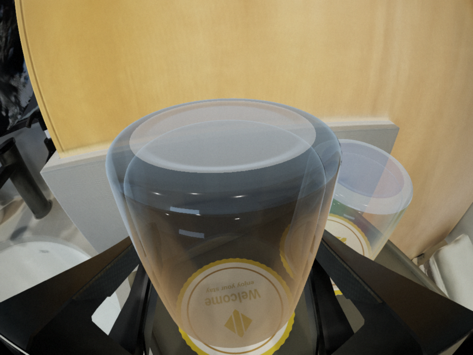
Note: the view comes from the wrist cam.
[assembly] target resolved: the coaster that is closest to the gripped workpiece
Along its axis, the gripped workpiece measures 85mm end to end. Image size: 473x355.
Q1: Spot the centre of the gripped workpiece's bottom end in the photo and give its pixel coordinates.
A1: (231,282)
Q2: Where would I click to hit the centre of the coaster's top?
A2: (234,308)
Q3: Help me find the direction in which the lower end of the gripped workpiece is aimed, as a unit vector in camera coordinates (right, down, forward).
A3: [0.01, 0.83, 0.56]
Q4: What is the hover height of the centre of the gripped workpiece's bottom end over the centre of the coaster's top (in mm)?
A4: 36.5
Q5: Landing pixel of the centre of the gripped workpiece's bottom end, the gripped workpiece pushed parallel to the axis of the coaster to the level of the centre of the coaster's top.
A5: (233,303)
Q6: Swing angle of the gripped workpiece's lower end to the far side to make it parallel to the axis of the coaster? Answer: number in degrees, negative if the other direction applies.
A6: 5
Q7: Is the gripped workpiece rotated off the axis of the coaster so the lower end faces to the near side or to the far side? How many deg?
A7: 5° to the near side
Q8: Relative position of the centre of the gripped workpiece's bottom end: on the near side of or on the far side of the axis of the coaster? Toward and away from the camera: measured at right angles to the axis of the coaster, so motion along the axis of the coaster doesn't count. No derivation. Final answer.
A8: far side
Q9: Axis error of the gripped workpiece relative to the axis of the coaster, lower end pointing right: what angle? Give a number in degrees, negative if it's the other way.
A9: -2
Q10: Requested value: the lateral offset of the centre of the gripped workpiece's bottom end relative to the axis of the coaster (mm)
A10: 3.2
